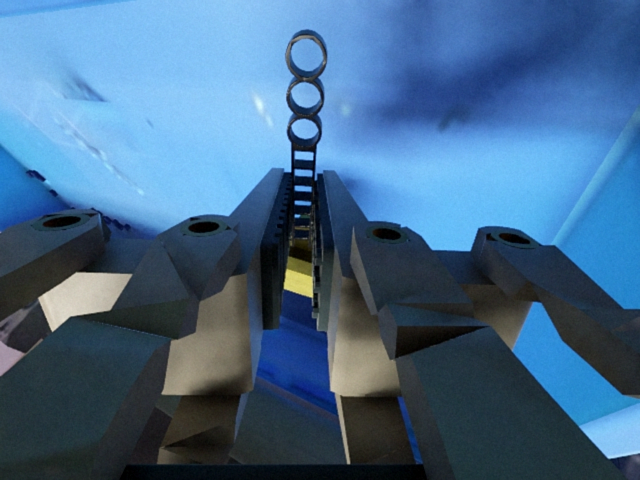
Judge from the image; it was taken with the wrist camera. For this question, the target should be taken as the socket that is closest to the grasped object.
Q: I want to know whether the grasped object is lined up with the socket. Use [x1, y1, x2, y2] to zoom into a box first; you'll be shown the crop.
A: [230, 160, 350, 280]
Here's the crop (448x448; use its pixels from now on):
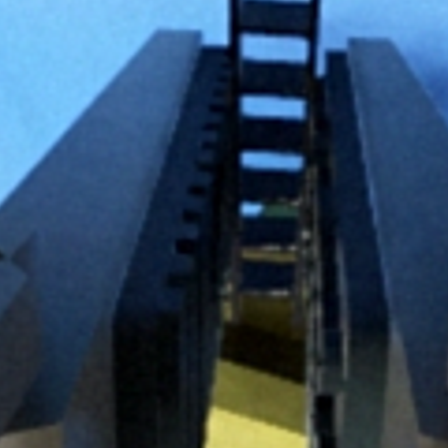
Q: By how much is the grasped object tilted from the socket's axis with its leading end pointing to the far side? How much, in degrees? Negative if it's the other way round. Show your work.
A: Leading end at [266, 309]
30 mm back along its center line: [273, 64]
If it were straight, that would be at [269, 181]
The difference has a component of 132.8 px to the far side
At about 10.82 px/mm, that's 132.8 / 10.82 = 12.3 mm
Its rear end leans asin(12.3 / 30) = 24° that way, so its leading end points to the near side
Answer: -24
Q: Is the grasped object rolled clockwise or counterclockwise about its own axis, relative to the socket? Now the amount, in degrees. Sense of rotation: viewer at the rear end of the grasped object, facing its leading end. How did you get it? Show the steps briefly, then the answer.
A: Across its leading end, its midline runs from [231, 306] to [302, 311]
Matched to the socket, that would run from [232, 300] to [301, 317]
So it's rolled about 14° counterclockwise
Answer: counterclockwise, 14 degrees
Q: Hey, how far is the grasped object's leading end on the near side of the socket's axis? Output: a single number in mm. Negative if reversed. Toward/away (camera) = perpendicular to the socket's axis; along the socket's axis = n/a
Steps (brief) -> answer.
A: Leading end at [266, 309], socket at [263, 324]
Gap along the axis ≈ 3.6 mm
Pushed straight in, it lands at [266, 320]
Its miss has a component of 4.4 px to the far side
Scale that way ≈ 8.89 px/mm
Offset = 4.4 / 8.89 = 0.5 mm
Answer: -0.5
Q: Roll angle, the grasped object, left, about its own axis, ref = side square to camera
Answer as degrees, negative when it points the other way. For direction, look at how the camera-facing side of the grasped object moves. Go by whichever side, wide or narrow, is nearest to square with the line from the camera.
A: +3
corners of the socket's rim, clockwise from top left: [221, 264], [335, 299], [307, 387], [190, 350]
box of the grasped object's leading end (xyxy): [228, 290, 303, 328]
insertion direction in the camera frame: [-0.06, 0.34, 0.94]
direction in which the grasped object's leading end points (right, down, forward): [-0.06, 0.70, 0.71]
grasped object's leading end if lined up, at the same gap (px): [263, 313]
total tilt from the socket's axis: 24 degrees
